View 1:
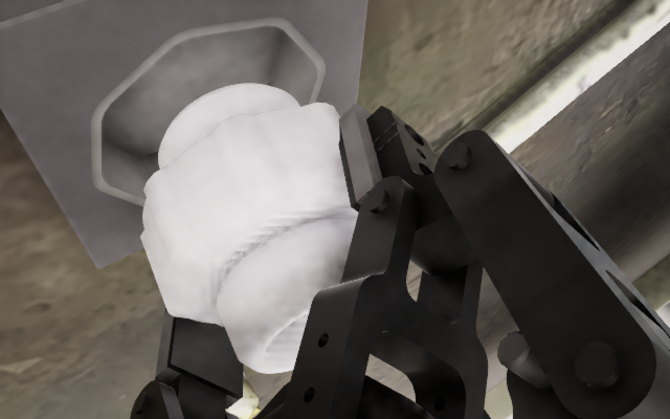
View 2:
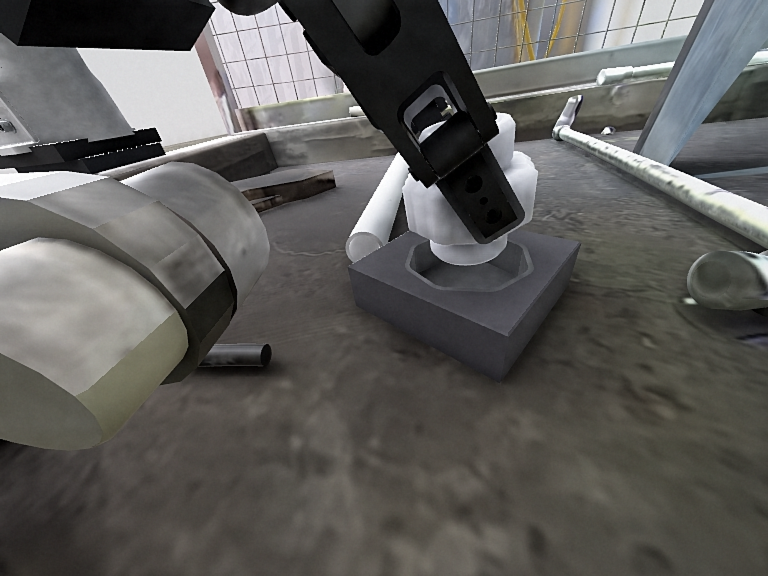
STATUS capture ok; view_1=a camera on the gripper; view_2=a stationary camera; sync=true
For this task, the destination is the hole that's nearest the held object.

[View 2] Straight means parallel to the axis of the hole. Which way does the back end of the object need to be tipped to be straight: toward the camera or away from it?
The back end needs to be tipped away from the camera.

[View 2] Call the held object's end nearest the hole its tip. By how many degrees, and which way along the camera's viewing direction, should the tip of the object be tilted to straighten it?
5° toward the camera

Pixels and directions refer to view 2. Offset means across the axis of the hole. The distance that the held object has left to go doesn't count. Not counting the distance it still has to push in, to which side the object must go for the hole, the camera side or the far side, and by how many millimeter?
To the camera side, 2 mm.

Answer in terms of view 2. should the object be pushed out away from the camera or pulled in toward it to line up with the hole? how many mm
pulled in toward the camera, 2 mm

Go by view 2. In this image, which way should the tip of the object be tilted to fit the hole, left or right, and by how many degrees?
Left, 4 degrees

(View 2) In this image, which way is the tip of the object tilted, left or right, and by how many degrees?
Right, 4 degrees
